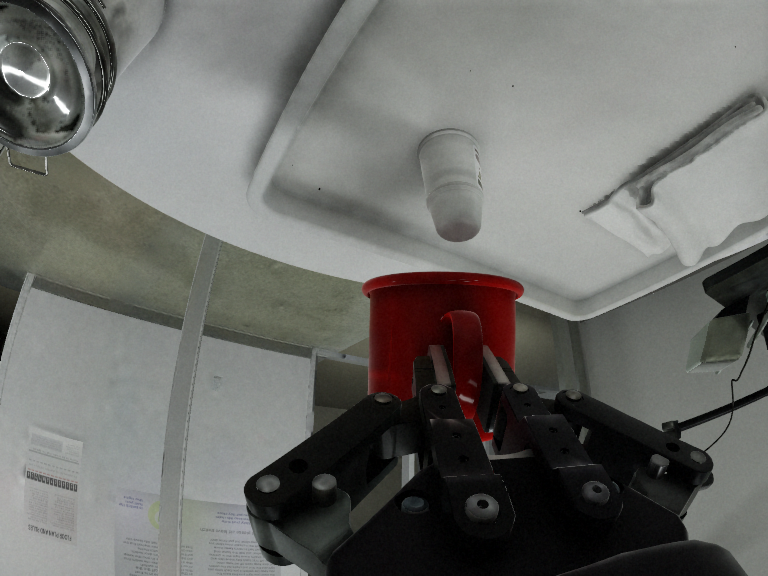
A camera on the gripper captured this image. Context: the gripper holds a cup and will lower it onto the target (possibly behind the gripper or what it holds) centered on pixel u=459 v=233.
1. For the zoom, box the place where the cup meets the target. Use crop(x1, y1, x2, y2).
crop(350, 120, 620, 390)
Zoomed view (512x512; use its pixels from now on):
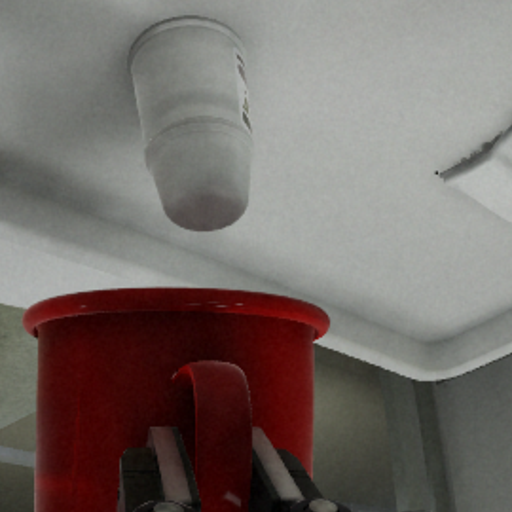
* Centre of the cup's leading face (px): (175, 316)
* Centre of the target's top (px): (207, 214)
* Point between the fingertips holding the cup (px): (200, 467)
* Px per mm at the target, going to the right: 3.1
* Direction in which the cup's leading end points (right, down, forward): [0.03, -0.98, 0.17]
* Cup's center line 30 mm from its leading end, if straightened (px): (180, 411)
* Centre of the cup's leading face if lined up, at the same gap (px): (216, 312)
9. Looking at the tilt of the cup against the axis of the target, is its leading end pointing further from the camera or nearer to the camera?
Nearer
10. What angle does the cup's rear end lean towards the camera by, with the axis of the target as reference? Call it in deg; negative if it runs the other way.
-16
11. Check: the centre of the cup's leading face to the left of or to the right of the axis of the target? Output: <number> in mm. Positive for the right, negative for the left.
-12.3
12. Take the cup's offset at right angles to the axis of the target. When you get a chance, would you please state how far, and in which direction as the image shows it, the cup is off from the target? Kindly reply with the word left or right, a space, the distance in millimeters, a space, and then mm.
left 12.3 mm
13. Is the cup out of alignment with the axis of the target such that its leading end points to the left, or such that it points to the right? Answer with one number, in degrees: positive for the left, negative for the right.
-4
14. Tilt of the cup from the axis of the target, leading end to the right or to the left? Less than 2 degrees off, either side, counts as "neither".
Right
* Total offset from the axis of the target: 12.3 mm
